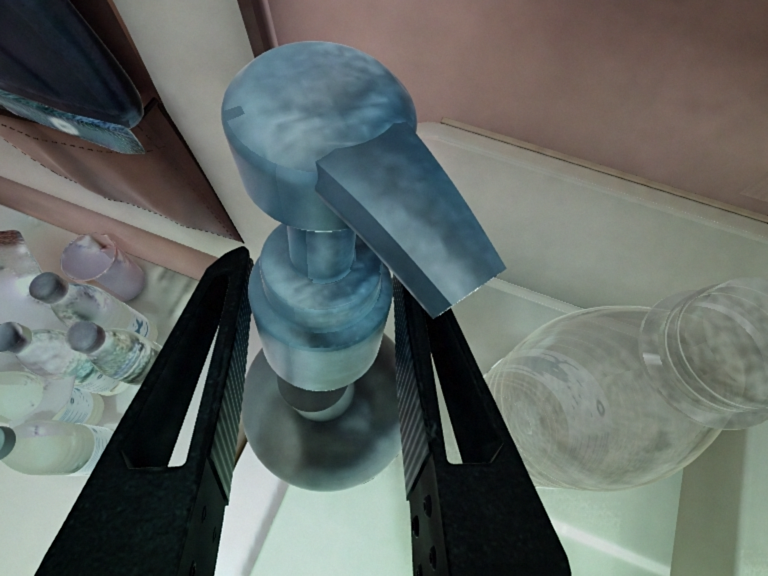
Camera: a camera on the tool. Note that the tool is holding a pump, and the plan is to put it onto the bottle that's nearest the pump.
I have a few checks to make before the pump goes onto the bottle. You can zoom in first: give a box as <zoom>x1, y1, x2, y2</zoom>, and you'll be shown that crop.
<zoom>120, 30, 590, 500</zoom>
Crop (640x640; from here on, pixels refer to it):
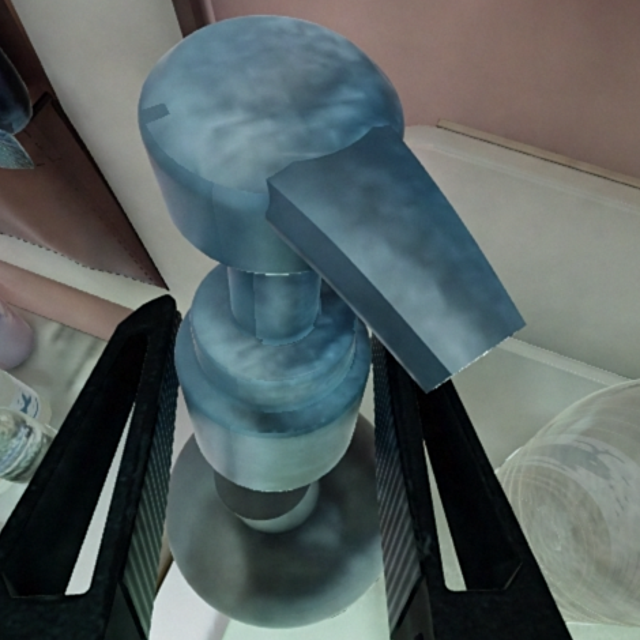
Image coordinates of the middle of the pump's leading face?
x=275, y=415
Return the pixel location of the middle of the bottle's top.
x=263, y=469
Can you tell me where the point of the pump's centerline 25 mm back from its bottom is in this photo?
x=275, y=347
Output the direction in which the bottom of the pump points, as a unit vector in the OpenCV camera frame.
[-0.12, 0.50, 0.86]
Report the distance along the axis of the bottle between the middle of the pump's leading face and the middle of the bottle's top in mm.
Can't tell exactly from nearly end-on: probably 23 to 39 mm. A look from the side would settle it.
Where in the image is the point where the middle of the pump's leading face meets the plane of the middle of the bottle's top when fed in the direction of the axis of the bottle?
x=293, y=457
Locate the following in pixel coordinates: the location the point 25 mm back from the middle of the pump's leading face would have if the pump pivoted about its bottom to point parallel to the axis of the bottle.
x=255, y=368
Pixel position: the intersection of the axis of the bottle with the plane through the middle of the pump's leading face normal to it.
x=236, y=430
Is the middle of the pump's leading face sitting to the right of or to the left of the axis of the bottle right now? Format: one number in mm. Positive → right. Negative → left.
7.1
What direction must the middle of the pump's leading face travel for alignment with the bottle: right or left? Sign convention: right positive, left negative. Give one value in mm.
-7.1
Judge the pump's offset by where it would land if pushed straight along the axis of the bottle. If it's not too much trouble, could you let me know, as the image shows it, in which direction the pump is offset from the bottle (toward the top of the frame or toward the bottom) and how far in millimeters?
Toward the top of the frame, 2.9 mm
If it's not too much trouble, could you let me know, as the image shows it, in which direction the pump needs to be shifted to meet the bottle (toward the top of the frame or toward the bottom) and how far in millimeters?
Toward the bottom of the frame, 2.9 mm
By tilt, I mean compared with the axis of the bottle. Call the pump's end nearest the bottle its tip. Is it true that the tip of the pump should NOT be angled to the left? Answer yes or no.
yes
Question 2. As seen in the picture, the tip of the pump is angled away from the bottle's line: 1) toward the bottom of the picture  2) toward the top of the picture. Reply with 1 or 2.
1
